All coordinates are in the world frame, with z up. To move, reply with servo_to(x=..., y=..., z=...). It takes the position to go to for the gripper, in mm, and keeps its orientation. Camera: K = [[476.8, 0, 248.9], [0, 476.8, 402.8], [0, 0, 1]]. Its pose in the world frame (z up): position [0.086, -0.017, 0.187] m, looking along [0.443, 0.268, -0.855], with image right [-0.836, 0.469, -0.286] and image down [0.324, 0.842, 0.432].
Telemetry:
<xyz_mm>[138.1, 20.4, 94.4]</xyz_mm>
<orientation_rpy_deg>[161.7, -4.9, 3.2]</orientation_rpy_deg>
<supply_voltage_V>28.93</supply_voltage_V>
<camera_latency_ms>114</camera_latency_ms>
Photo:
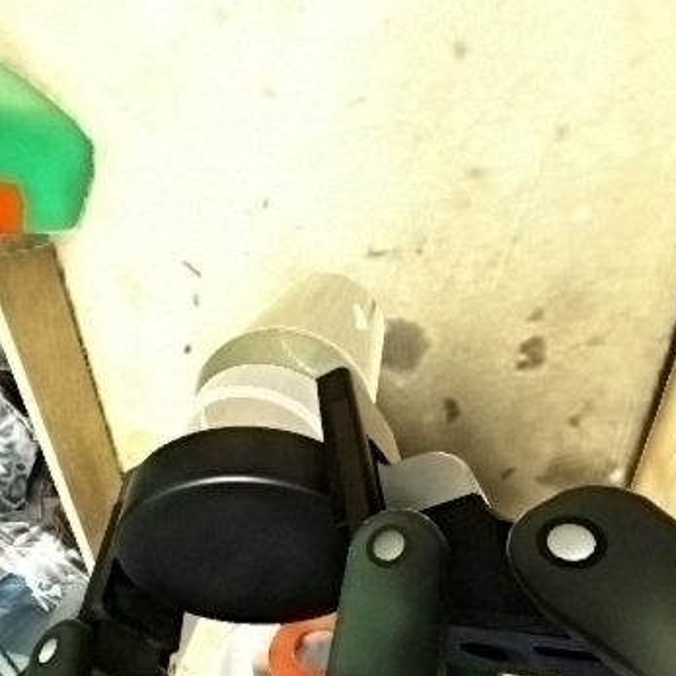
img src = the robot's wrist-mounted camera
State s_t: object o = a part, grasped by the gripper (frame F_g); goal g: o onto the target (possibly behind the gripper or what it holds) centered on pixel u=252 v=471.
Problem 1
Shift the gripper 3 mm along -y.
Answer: servo_to(x=138.1, y=17.4, z=94.4)

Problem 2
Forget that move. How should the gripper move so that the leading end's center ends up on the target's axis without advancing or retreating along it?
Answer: servo_to(x=138.4, y=15.9, z=94.4)
